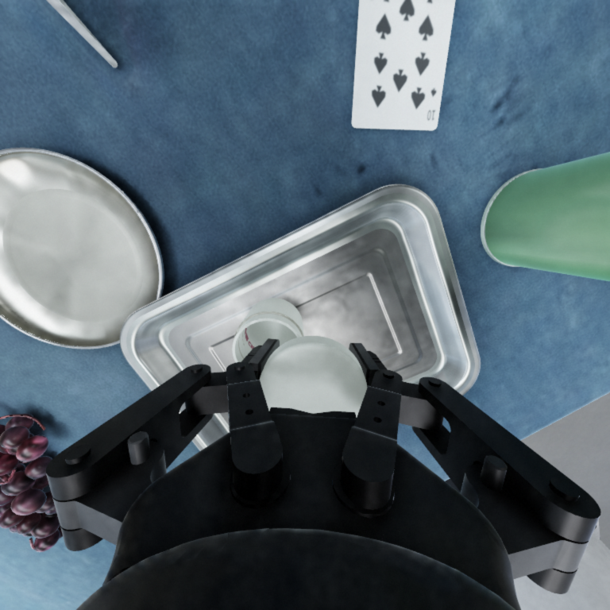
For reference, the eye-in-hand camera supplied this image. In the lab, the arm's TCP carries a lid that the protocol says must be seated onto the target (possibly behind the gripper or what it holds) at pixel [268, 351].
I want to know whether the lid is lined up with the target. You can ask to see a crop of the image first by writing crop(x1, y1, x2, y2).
crop(210, 220, 440, 450)
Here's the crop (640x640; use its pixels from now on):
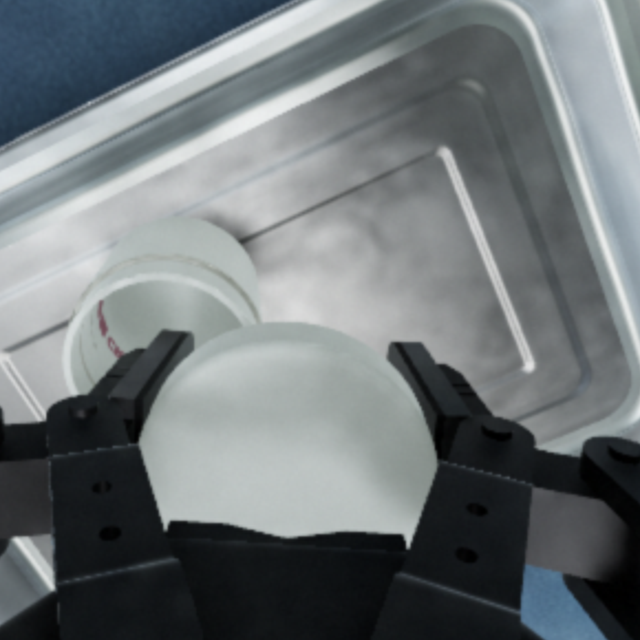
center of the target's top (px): (162, 365)
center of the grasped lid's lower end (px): (286, 453)
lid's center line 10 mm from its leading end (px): (284, 485)
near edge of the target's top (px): (166, 272)
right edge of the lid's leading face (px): (427, 467)
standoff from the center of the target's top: 29.8 mm
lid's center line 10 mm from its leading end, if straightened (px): (289, 488)
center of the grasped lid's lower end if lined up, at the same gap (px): (143, 443)
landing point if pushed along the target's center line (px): (278, 374)
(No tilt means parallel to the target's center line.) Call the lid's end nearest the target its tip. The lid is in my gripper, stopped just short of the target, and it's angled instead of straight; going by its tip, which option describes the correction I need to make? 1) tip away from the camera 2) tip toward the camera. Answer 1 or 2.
2
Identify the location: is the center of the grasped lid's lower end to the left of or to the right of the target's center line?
right
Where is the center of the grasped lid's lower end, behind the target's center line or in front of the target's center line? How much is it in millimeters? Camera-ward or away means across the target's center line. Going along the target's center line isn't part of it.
0.6 mm behind
